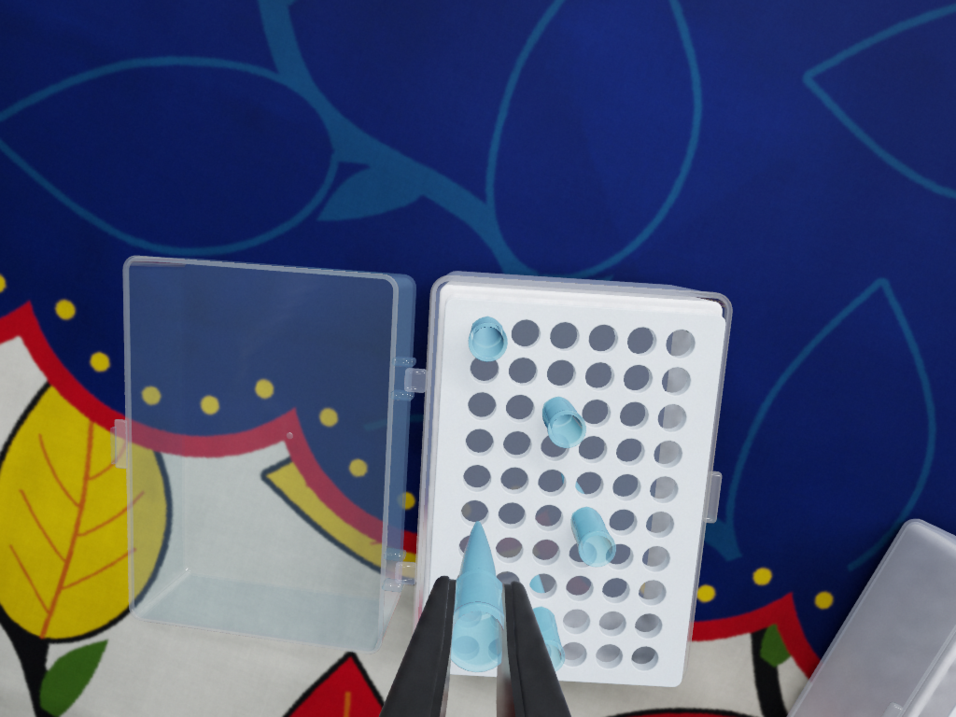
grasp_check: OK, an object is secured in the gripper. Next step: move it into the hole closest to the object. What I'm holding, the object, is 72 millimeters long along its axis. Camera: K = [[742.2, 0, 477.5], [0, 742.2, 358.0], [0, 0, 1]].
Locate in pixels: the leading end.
[477, 524]
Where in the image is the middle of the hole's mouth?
[476, 478]
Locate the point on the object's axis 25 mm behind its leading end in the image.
[477, 552]
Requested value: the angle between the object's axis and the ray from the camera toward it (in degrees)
13
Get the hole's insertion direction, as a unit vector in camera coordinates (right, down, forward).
[0.00, -0.17, 0.98]
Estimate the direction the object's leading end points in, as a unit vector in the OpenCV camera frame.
[0.00, 0.00, 1.00]
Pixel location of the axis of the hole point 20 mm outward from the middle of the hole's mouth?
[476, 504]
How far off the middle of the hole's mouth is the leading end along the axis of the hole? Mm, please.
32.6 mm
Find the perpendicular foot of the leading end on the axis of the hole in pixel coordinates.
[477, 524]
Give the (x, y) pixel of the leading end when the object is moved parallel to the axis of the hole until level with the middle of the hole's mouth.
[477, 478]
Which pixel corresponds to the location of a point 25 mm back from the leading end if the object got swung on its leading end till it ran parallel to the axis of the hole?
[478, 572]
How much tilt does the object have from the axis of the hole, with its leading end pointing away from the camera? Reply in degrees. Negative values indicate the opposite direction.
10
